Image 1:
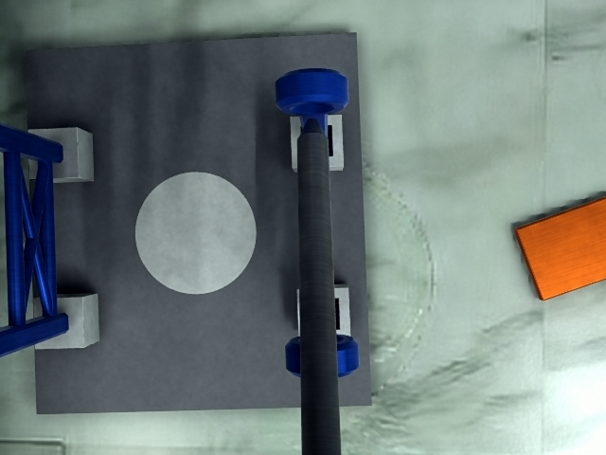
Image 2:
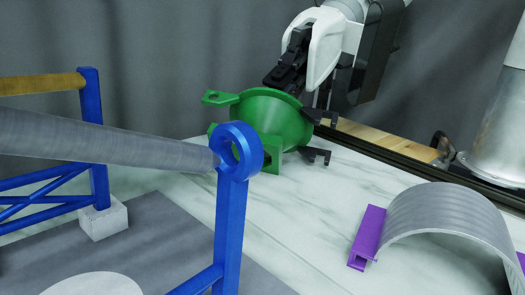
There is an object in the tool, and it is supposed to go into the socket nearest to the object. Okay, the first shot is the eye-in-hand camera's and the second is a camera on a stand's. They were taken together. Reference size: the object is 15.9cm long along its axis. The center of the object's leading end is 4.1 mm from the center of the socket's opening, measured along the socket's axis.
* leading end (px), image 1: (312, 120)
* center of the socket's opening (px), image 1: (312, 108)
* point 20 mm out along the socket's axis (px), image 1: (314, 160)
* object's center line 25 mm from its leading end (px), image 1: (313, 177)
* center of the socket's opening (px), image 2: (225, 154)
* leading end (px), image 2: (218, 162)
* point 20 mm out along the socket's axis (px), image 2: (189, 167)
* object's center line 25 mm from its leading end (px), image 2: (173, 155)
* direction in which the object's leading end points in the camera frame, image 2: [0.57, 0.14, 0.81]
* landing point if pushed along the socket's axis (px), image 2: (224, 159)
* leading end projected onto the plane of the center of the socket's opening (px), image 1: (311, 110)
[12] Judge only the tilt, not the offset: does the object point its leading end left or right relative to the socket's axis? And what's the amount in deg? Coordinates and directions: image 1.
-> 1° right
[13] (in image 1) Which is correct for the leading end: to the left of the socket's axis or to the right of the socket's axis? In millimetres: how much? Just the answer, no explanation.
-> 0.3 mm left
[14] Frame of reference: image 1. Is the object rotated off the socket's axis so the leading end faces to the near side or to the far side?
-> far side
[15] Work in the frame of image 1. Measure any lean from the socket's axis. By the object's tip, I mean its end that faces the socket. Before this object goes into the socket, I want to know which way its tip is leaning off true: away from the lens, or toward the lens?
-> Away from the lens
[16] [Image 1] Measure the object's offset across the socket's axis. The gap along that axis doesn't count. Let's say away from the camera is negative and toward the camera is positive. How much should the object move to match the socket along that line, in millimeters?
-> +2.5 mm
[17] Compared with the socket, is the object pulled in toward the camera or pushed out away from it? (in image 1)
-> Pushed out
